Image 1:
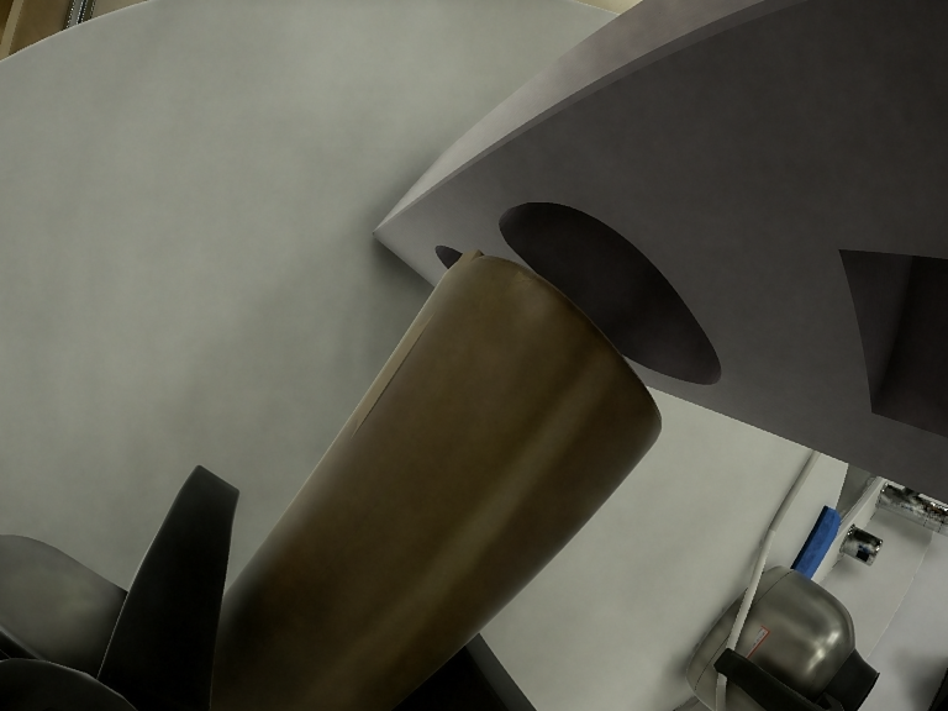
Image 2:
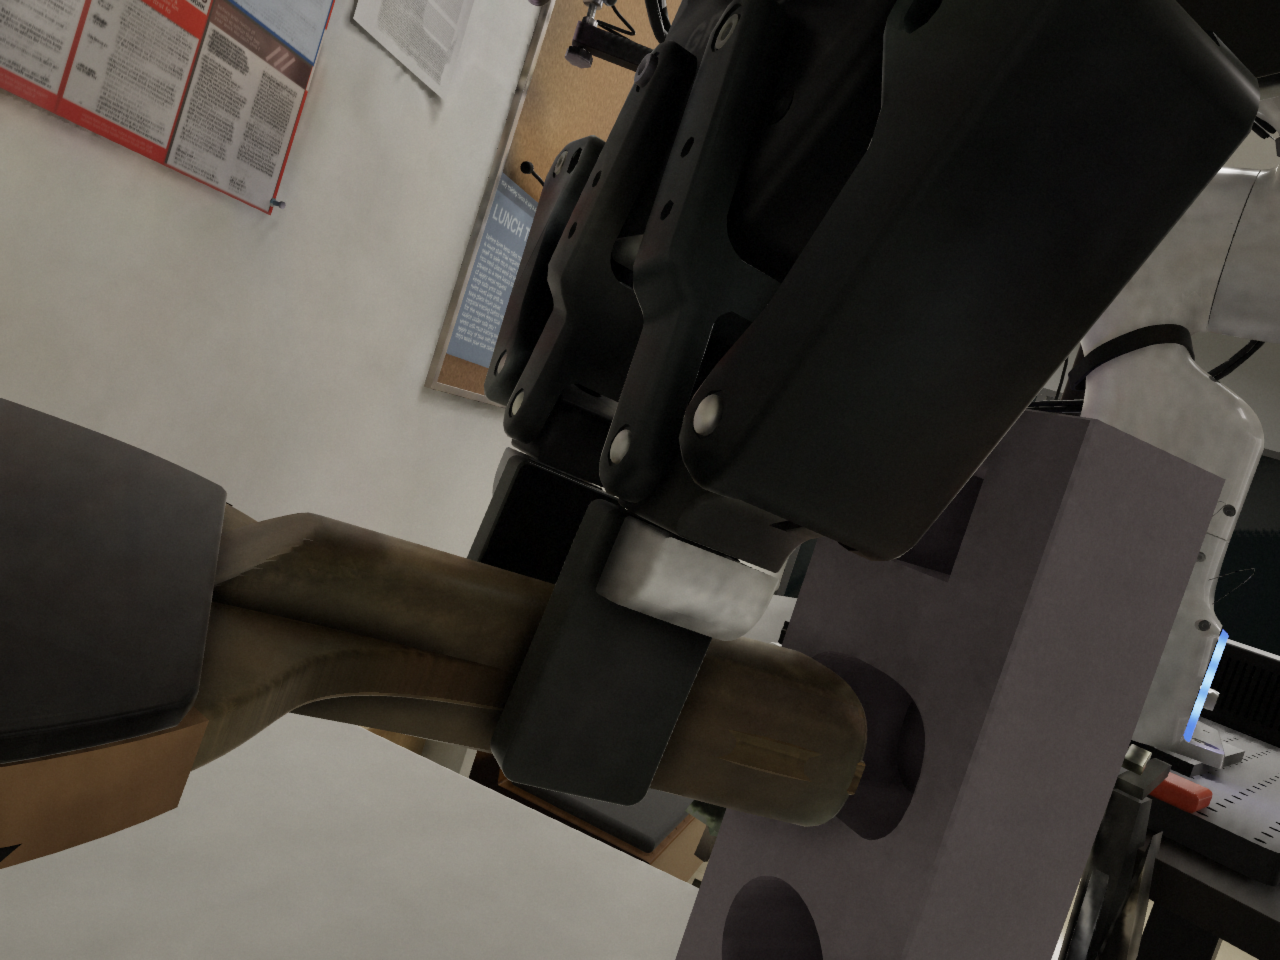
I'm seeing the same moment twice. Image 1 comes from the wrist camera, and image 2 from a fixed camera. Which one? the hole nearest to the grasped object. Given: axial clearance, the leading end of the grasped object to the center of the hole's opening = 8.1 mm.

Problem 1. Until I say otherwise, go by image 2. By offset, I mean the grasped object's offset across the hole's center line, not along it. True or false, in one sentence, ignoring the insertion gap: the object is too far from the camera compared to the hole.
True, it is too far from the camera.
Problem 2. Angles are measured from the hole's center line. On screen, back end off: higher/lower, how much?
Higher, 4°
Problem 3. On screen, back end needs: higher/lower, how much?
Lower, 4°
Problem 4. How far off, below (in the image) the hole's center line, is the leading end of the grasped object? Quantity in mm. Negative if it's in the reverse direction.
0.3
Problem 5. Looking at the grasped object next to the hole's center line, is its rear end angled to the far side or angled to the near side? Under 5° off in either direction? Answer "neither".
neither
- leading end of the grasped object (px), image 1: (563,343)
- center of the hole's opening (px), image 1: (610,302)
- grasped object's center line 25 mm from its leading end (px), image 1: (438,500)
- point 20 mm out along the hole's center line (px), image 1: (520,428)
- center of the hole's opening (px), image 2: (845,739)
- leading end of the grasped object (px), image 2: (804,735)
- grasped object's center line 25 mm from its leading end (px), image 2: (687,707)
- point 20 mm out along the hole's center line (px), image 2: (759,727)
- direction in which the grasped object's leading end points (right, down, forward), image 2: [0.85, 0.31, 0.42]
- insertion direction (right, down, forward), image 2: [0.84, 0.25, 0.47]
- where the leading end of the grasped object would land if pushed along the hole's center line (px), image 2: (838,740)
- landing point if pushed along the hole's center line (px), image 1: (598,294)
